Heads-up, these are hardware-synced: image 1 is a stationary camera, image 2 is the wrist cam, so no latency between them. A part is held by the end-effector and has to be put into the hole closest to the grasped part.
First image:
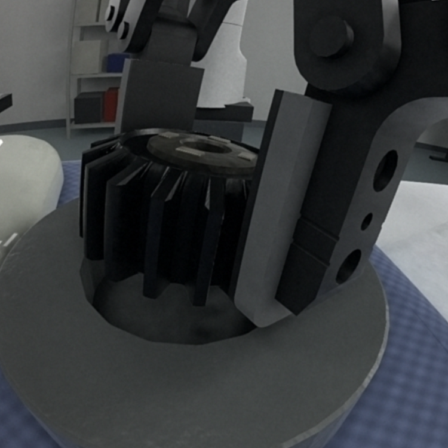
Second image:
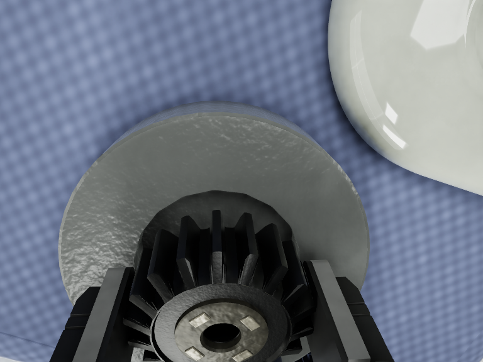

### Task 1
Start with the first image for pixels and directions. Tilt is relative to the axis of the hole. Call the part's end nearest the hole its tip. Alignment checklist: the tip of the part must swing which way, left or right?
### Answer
right
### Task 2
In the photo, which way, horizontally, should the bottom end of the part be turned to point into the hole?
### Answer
Right
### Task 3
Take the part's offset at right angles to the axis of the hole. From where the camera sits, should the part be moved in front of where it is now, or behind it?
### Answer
in front
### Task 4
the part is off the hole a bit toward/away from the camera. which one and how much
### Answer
away, 1 mm
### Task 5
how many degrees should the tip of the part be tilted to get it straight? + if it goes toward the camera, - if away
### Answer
-5°
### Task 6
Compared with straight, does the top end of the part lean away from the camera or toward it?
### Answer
away
